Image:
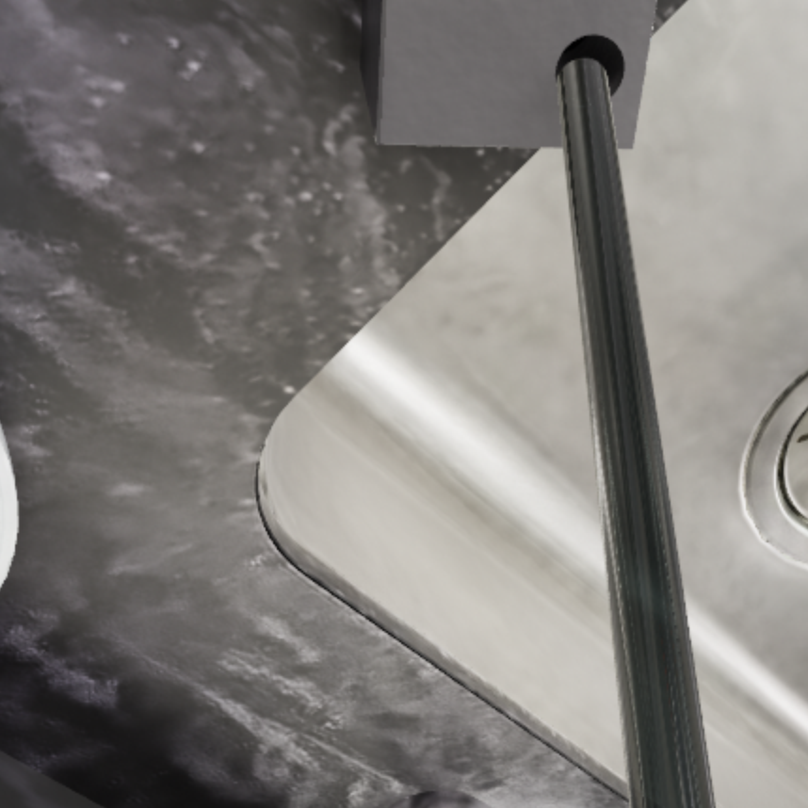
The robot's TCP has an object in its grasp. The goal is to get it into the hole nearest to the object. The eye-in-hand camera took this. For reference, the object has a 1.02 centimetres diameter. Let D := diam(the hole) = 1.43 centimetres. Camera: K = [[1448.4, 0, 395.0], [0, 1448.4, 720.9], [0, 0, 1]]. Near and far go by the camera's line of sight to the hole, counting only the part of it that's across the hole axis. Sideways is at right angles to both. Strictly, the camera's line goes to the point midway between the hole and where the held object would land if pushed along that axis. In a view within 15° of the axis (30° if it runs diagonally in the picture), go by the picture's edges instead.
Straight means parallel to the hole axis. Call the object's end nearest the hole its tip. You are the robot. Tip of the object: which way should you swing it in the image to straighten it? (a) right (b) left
b

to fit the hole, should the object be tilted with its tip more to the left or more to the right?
left

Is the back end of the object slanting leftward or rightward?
It slants leftward.

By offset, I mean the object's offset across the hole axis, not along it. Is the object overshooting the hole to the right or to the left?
left

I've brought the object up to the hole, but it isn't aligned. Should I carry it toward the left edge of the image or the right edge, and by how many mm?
The right edge, 2.4 mm

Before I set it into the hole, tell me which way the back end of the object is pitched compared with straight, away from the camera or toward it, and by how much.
Away from the camera by 3°

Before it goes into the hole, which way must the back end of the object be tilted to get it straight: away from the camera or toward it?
The back end must be tilted 3° toward the camera.

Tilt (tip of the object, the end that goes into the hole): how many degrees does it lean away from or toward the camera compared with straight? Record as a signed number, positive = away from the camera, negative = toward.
-3°
